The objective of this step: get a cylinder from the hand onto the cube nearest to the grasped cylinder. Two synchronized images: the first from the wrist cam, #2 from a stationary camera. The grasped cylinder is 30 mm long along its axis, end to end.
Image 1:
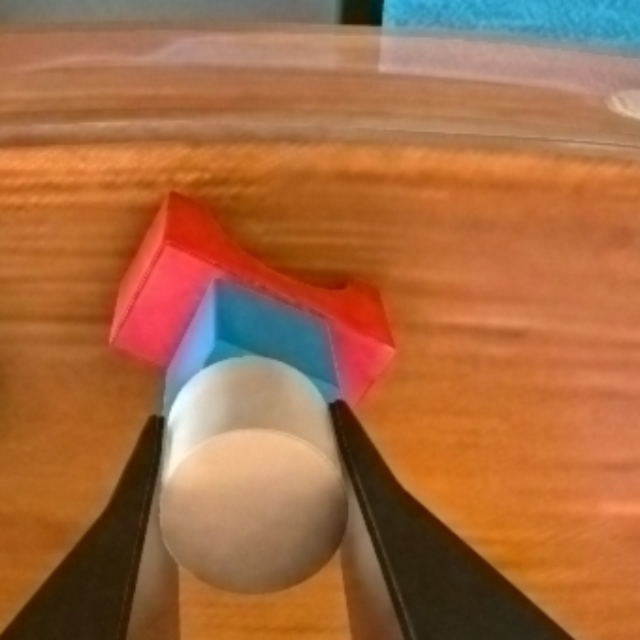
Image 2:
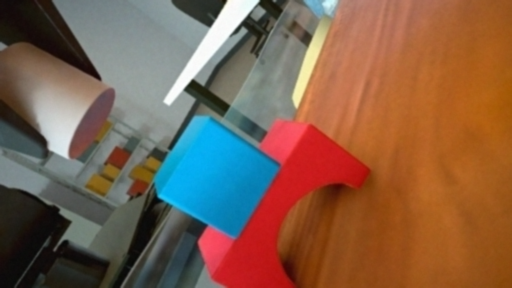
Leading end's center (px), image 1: [249, 431]
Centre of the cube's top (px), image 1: [250, 419]
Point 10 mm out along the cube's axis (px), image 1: [251, 447]
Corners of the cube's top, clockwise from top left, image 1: [216, 337], [345, 389], [279, 492], [158, 448]
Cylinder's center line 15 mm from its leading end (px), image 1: [251, 470]
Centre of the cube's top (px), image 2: [178, 150]
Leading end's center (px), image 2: [93, 123]
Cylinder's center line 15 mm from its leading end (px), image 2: [51, 102]
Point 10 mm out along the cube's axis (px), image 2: [152, 134]
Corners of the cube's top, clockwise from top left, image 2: [194, 115], [211, 115], [157, 198], [152, 178]
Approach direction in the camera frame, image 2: [0.78, 0.53, 0.33]
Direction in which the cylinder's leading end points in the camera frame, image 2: [0.86, 0.47, 0.19]
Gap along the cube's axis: 27.5 mm
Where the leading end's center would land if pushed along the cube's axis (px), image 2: [162, 164]
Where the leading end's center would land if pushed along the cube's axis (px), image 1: [245, 351]

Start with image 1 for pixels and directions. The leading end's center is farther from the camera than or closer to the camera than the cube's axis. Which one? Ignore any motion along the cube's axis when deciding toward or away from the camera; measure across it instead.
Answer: Closer

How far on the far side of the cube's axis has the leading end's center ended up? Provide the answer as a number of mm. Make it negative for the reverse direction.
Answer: -16.3

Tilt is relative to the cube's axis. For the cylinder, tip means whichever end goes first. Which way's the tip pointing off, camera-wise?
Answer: Away from the camera.

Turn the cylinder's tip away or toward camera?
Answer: toward

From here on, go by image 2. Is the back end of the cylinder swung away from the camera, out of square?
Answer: Yes

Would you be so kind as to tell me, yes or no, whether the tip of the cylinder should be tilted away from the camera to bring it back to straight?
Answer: Yes
